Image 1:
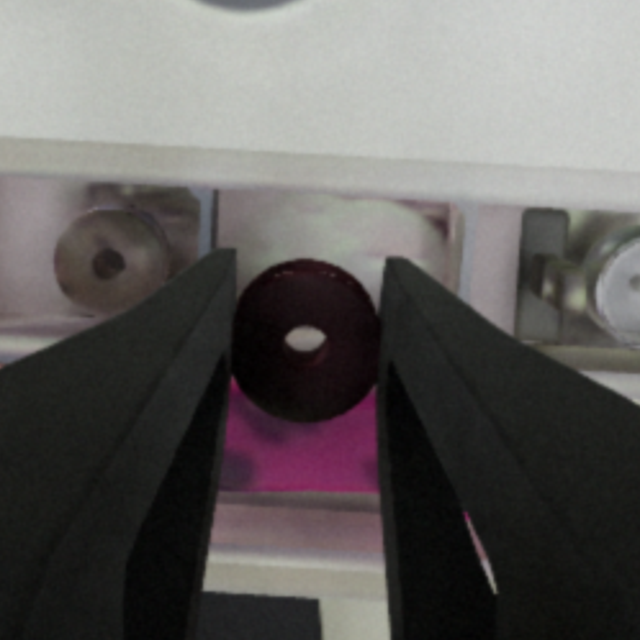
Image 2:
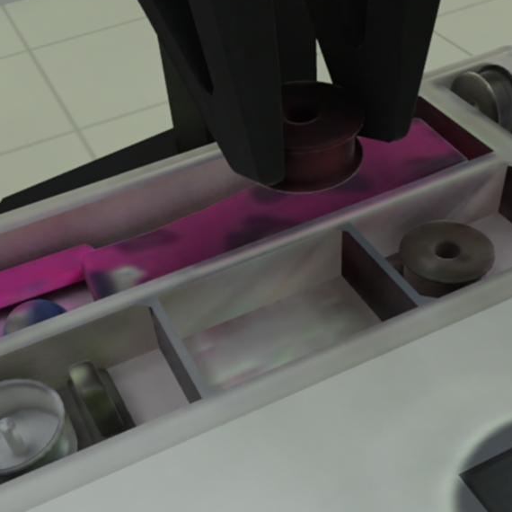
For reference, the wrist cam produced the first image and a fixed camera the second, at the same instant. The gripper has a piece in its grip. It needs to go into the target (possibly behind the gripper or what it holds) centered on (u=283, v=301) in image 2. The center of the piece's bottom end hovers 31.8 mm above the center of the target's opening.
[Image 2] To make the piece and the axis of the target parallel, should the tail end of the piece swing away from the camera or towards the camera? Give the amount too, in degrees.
0 degrees
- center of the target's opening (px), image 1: [333, 276]
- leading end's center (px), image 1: [304, 330]
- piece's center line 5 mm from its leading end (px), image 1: [305, 340]
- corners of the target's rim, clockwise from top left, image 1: [212, 187], [468, 202], [452, 363], [205, 348]
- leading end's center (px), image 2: [302, 156]
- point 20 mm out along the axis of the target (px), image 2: [278, 223]
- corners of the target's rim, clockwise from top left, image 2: [155, 296], [342, 224], [419, 306], [212, 394]
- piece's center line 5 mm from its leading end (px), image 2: [301, 131]
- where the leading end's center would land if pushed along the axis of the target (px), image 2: [306, 289]
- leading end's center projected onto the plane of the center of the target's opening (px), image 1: [302, 279]

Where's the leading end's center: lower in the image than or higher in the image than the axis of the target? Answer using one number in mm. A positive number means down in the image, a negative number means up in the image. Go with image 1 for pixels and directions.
+0.4
